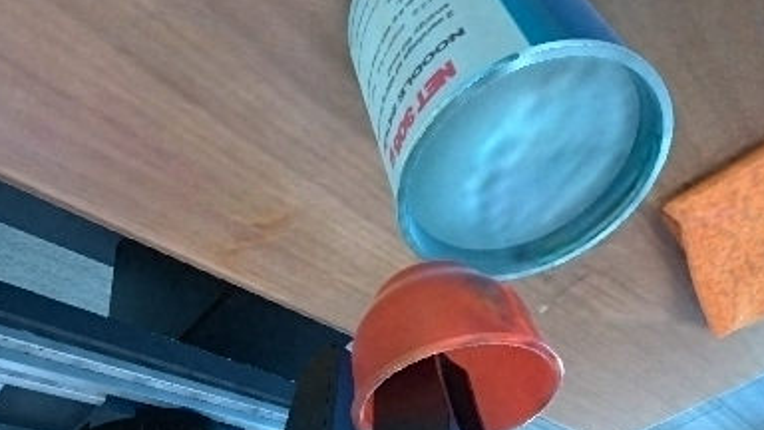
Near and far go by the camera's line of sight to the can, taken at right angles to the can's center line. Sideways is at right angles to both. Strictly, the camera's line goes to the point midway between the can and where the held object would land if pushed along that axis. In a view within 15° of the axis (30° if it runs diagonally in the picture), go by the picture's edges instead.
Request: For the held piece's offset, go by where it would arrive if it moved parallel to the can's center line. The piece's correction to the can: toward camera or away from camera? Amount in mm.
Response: Toward camera, 11.5 mm.

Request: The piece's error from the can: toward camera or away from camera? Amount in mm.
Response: Away from camera, 11.5 mm.

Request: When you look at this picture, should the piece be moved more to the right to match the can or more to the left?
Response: right

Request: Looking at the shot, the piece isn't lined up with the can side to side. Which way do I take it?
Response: Right

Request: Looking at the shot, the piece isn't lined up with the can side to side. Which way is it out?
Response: Left
